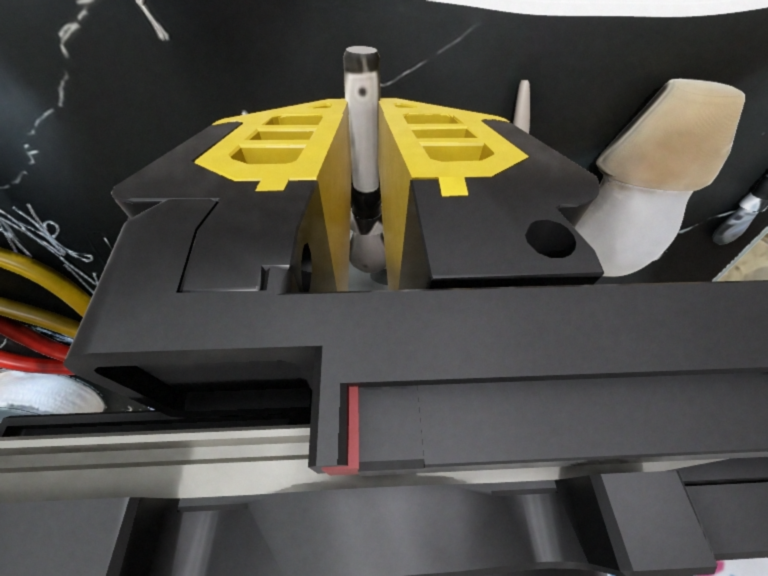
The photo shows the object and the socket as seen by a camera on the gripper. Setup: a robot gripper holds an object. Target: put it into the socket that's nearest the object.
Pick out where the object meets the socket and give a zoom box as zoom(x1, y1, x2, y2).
zoom(270, 130, 470, 330)
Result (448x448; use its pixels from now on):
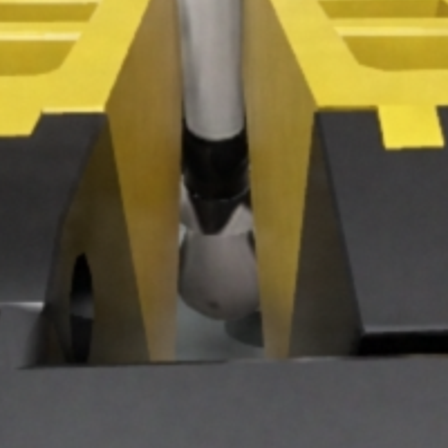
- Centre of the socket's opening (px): [270, 329]
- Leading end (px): [222, 313]
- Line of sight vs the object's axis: 37.2°
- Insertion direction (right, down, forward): [-0.03, 0.58, 0.82]
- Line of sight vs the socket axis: 37.2°
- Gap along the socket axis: 7.9 mm
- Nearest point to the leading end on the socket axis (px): [272, 304]
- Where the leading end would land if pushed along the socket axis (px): [223, 338]
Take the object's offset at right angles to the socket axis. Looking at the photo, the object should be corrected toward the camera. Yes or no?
No
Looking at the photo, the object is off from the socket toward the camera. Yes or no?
Yes
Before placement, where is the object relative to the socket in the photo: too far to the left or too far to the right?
It's too far to the left.
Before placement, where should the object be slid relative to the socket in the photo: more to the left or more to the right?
It should be slid more to the right.
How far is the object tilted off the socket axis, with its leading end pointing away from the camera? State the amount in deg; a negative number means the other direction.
1.0
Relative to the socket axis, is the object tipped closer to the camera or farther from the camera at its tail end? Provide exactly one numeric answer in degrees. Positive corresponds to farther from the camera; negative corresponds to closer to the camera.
-1.0
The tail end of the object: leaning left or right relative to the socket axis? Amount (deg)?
Left, 0.4°
